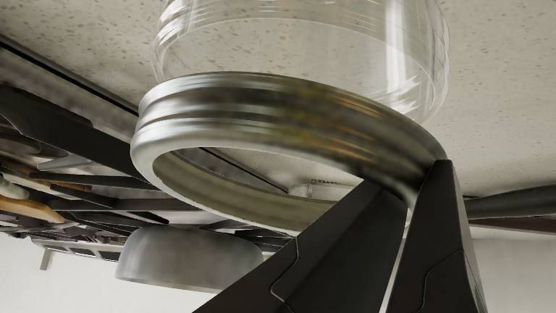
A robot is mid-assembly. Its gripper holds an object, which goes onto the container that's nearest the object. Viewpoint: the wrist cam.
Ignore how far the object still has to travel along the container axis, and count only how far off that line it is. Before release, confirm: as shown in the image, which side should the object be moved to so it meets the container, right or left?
Left

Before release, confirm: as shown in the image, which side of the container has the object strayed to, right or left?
Right

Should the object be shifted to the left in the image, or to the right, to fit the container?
It should be shifted to the left.

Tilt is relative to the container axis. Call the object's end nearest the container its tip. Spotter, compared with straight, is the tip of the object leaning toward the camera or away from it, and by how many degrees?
Away from the camera, 2.6°

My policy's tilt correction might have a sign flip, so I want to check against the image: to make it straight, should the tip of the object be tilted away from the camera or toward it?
The tip should be tilted toward the camera.

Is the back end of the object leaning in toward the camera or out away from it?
toward

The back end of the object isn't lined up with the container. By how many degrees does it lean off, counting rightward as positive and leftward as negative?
-4.4°

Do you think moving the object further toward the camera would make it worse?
No
